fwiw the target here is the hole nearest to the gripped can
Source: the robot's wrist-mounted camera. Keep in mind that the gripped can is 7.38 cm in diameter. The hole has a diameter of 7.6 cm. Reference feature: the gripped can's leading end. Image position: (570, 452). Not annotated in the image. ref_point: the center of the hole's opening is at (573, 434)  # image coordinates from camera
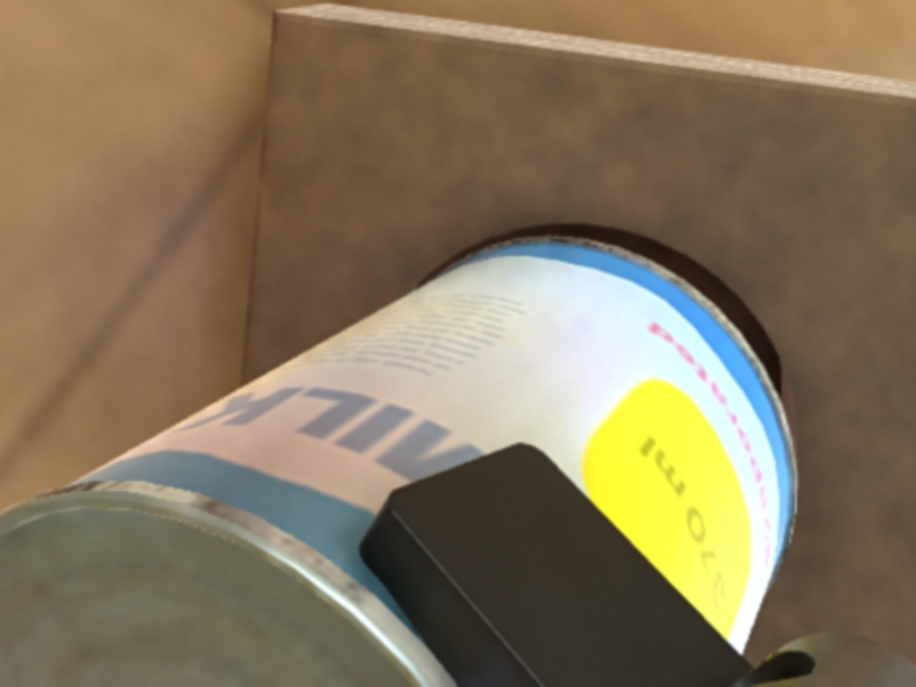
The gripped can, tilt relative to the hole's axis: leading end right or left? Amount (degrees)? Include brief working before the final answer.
Leading end at (570, 452)
50 mm back along its center line: (437, 603)
If it were straight, that would be at (538, 624)
The difference has a component of 104.2 px left
At about 7.98 px/mm, that's 104.2 / 7.98 = 13.1 mm
Its tail end leans asin(13.1 / 50) = 15° that way, so its leading end points right
So: 15 degrees right
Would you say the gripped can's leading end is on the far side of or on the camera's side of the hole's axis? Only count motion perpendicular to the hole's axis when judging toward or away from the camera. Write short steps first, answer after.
Leading end at (570, 452), hole at (573, 434)
Gap along the axis ≈ 10.1 mm
Pushed straight in, it lands at (575, 427)
Its miss has a component of 7.1 px towards the camera
Scale that way ≈ 5.34 px/mm
Offset = 7.1 / 5.34 = 1.3 mm
So: camera's side
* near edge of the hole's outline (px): (612, 227)
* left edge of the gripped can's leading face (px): (379, 383)
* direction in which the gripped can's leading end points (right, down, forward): [0.42, -0.14, 0.90]
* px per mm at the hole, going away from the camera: 5.3
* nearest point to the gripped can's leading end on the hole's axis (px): (569, 459)
